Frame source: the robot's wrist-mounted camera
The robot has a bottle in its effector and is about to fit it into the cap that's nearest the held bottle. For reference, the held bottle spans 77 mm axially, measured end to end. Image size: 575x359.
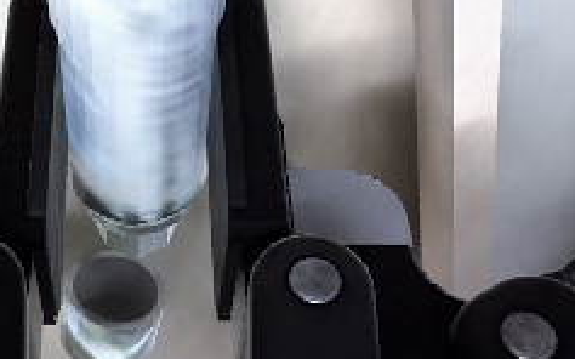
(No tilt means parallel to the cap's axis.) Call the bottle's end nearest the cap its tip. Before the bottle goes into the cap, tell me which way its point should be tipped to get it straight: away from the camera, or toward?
Toward
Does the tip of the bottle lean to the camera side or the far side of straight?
It leans to the far side, by 13°.
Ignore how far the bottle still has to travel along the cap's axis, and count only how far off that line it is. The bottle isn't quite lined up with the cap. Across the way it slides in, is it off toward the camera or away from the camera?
away
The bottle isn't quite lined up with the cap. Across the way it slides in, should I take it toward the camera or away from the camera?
toward
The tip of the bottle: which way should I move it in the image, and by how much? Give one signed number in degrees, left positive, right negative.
7°
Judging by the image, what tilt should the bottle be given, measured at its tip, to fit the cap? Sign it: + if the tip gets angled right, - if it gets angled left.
-7°
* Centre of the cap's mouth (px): (115, 288)
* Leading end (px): (136, 222)
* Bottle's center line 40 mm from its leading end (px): (136, 56)
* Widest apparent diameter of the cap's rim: 87 px
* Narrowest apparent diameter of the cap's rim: 66 px
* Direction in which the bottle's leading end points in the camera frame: [0.02, 0.59, 0.81]
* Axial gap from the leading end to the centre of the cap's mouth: 13 mm
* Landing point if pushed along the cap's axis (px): (125, 274)
